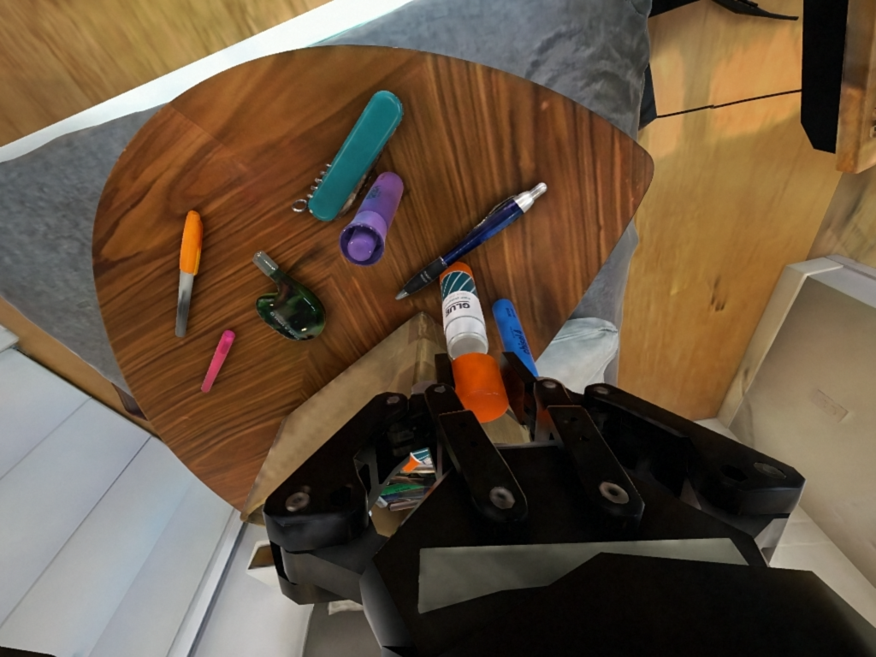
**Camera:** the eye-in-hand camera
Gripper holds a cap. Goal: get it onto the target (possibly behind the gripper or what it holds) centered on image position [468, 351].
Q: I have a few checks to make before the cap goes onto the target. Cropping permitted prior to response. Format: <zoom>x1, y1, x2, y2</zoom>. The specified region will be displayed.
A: <zoom>400, 320, 520, 440</zoom>
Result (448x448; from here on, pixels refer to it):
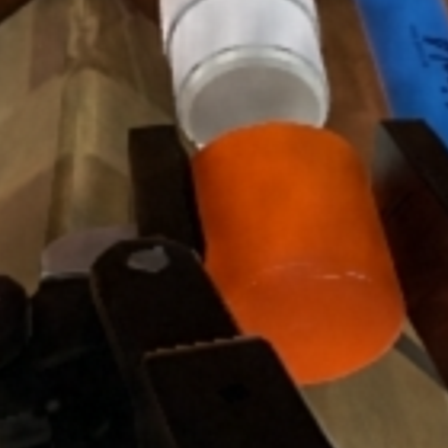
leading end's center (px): (270, 185)
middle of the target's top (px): (256, 116)
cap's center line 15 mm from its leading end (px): (286, 269)
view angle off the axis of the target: 40.7°
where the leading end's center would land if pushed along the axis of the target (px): (258, 108)

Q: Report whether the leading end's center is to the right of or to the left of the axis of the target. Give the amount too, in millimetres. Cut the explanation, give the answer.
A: 0.5 mm right

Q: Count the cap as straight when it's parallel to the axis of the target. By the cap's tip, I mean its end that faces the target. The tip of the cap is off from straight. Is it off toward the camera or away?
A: toward

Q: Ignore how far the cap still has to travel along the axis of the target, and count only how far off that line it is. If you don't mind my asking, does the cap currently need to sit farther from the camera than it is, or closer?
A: farther

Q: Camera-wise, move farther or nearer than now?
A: Farther
